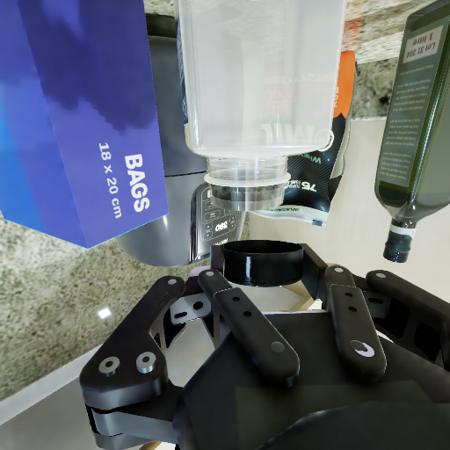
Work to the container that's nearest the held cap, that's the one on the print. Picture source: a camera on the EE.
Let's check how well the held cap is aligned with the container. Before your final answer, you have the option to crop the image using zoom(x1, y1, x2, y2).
zoom(160, 140, 340, 320)
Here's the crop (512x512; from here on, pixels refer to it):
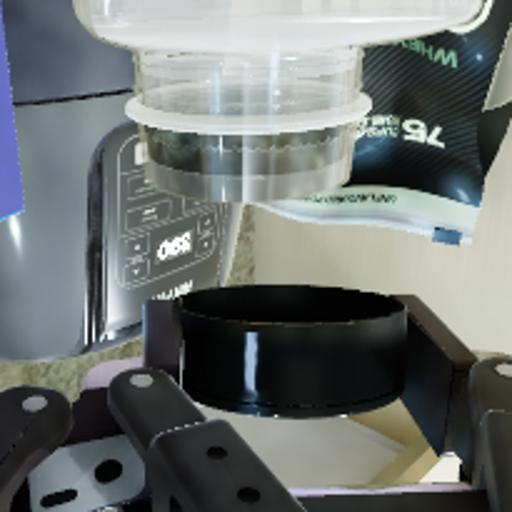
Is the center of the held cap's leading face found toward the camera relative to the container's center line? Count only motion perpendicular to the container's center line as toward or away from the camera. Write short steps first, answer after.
Leading end at (285, 301), container at (246, 171)
Gap along the axis ≈ 28.0 mm
Pushed straight on, it lands at (288, 187)
Its miss has a component of 15.6 px toward the camera
Scale that way ≈ 1.23 px/mm
Offset = 15.6 / 1.23 = 12.7 mm
So: Yes
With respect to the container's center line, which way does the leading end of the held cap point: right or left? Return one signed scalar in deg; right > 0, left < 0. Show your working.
Leading end at (285, 301)
10 mm back along its center line: (285, 342)
If it were straight, that would be at (284, 338)
The difference has a component of 0.4 px right
At about 4.22 px/mm, that's 0.4 / 4.22 = 0.1 mm
Its back end leans asin(0.1 / 10) = 1° that way, so its leading end points left
So: -1
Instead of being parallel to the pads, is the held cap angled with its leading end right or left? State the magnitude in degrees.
0°
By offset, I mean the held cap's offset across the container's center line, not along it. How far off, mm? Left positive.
-9.5 mm
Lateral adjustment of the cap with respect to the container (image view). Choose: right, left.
Left
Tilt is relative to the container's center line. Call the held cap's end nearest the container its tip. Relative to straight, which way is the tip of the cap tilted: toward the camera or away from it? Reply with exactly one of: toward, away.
away
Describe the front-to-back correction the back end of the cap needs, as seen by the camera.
Leaning away from the camera
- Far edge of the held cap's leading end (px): (283, 283)
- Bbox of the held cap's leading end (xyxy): [169, 283, 406, 325]
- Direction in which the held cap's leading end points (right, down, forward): [-0.01, -1.00, -0.09]
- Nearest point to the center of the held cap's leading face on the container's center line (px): (246, 278)
